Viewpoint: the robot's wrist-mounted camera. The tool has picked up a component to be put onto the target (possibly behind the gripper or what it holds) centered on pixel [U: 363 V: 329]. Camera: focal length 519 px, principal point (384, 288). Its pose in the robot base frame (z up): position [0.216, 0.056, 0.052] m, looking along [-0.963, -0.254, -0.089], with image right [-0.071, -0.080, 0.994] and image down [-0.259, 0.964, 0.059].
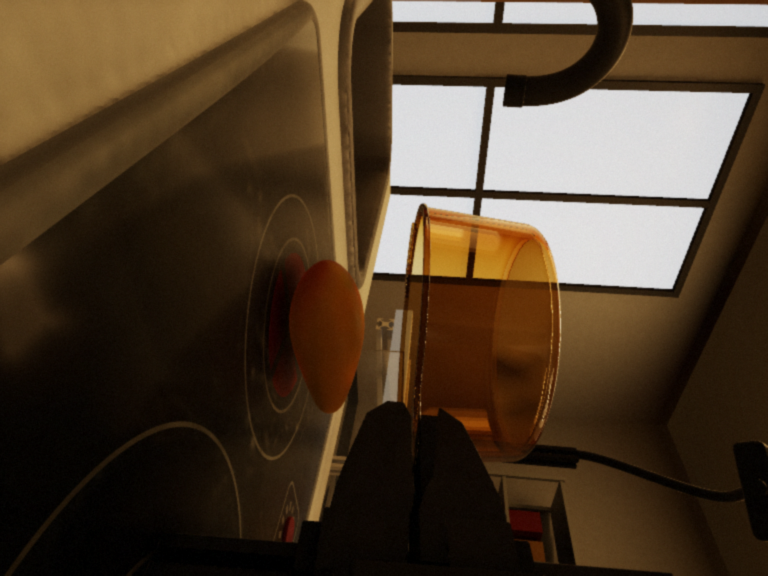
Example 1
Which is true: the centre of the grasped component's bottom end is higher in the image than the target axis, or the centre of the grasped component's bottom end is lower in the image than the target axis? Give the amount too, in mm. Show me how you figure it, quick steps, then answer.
Leading end at (408, 331), target at (363, 329)
Gap along the axis ≈ 15.9 mm
Pushed straight on, it lands at (361, 328)
Its miss has a component of 1.6 px up in the image
Scale that way ≈ 2.93 px/mm
Offset = 1.6 / 2.93 = 0.5 mm
Answer: 0.5 mm higher
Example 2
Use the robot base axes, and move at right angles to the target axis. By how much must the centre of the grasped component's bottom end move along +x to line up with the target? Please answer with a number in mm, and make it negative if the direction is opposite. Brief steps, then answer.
Move down in the image ≈ 0.5 mm, along [-0.17, 0.98, 0.00]
Move farther from the camera ≈ 5.7 mm, along [-0.98, -0.17, 0.00]
x: 0.5 × -0.17 + 5.7 × -0.98 = -5.7 mm
Answer: -5.7
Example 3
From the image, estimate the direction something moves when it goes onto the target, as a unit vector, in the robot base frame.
[0.00, 0.00, -1.00]
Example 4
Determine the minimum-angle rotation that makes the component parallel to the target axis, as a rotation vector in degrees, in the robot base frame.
[0, 6, 0]
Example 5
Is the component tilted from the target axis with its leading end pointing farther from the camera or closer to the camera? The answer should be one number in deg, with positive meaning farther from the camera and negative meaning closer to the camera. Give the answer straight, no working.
-6
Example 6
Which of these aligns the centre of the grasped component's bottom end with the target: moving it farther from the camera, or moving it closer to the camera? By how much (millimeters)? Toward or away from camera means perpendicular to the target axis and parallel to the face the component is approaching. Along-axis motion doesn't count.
Can't tell exactly from this view: probably between 2.0 mm closer and 10.0 mm farther. I'd look again from closer, or from another side.
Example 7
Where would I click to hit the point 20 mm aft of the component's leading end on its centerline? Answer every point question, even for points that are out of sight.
(467, 336)
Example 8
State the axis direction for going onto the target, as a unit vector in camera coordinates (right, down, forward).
[-0.99, -0.06, 0.09]
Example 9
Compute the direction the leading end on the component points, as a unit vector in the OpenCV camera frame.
[-1.00, -0.09, -0.01]
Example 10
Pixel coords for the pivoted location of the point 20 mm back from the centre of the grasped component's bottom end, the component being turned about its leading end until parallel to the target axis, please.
(468, 335)
